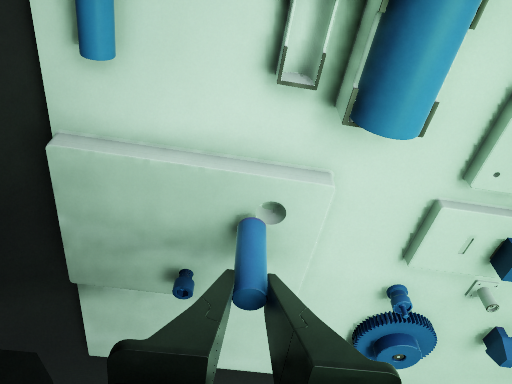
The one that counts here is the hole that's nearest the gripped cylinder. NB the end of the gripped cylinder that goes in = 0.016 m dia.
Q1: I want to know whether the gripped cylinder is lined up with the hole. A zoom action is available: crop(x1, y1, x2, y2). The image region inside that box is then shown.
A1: crop(190, 180, 330, 320)
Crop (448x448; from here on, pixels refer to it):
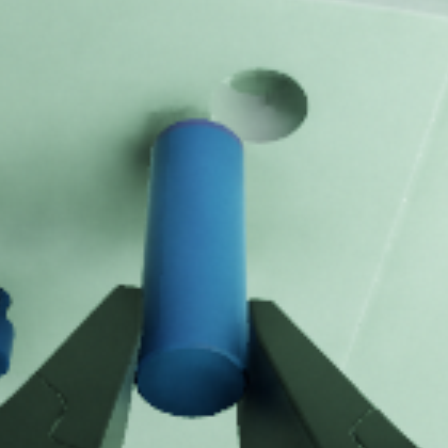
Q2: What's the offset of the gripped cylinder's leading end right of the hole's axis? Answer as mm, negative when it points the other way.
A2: -10.6
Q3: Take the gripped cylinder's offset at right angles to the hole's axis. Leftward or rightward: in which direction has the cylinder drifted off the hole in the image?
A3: Leftward
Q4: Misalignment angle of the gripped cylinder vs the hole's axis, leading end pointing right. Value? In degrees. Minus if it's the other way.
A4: 0
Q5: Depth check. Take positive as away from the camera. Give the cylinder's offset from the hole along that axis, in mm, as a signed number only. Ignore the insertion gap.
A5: +4.1
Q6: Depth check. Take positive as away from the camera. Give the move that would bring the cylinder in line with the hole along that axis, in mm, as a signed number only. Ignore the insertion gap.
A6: -4.1
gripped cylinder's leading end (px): (197, 153)
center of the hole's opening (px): (259, 107)
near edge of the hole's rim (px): (259, 69)
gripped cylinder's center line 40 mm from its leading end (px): (192, 333)
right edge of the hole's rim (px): (307, 107)
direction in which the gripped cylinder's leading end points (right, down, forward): [0.01, -0.58, 0.82]
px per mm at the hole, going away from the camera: 4.4
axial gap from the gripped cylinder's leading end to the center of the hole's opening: 7.4 mm
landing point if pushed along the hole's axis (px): (198, 125)
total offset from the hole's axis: 11.3 mm
